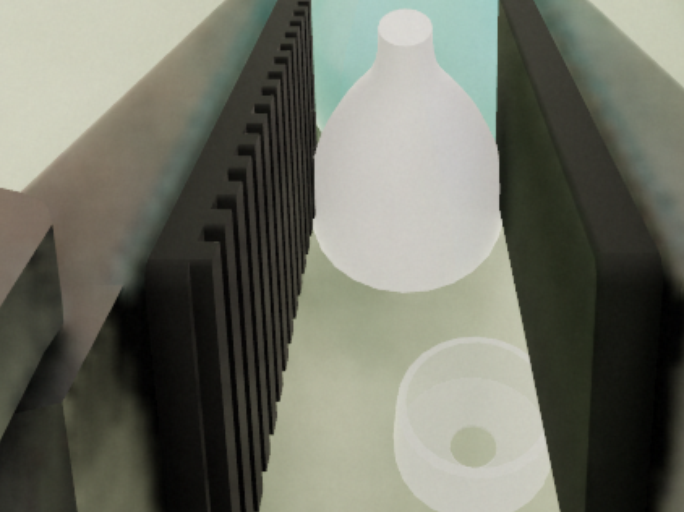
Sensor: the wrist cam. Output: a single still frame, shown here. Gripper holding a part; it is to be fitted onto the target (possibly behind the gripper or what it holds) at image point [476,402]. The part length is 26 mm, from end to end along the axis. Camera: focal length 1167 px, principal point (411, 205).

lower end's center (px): (407, 214)
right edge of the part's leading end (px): (503, 218)
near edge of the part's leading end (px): (402, 294)
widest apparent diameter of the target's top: 162 px
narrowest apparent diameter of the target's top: 141 px
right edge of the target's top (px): (558, 406)
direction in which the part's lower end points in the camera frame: [0.00, 0.62, 0.78]
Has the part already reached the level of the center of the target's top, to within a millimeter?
no
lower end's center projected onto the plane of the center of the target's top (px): (408, 363)
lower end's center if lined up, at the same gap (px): (489, 257)
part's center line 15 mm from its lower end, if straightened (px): (406, 113)
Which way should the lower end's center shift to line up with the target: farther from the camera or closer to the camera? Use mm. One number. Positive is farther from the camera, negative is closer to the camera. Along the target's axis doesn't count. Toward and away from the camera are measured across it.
-5
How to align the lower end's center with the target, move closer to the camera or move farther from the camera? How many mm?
5 mm closer
